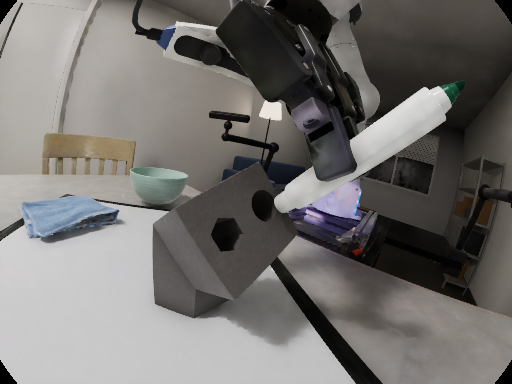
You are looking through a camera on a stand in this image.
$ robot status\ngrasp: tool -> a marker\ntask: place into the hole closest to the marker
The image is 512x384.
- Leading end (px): [280, 204]
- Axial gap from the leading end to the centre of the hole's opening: 4 mm
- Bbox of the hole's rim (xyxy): [251, 189, 276, 221]
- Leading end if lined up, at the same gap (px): [268, 204]
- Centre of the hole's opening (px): [264, 205]
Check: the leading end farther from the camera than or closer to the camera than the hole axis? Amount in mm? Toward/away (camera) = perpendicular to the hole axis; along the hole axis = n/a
11 mm farther
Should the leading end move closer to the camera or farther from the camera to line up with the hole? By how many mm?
11 mm closer
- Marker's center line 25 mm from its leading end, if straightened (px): [308, 195]
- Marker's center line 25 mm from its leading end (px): [306, 188]
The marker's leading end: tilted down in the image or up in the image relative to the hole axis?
Down
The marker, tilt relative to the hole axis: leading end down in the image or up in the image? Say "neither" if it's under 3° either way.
Down
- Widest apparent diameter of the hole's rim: 33 px
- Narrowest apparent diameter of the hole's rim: 24 px
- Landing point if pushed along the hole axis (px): [277, 205]
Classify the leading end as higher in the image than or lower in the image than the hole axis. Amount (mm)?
3 mm lower
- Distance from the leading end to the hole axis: 12 mm
